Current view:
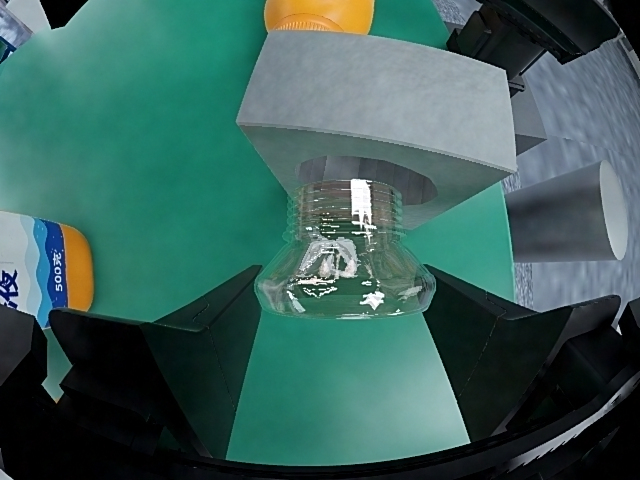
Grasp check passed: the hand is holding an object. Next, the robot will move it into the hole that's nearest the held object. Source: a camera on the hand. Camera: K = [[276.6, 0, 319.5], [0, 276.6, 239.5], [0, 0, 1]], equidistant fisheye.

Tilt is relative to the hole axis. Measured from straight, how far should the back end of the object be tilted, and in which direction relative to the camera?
3°, away from the camera

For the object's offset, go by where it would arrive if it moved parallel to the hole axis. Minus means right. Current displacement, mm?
7.3 mm

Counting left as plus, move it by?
-7.3 mm

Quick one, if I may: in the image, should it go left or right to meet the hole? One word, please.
right

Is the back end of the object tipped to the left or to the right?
right
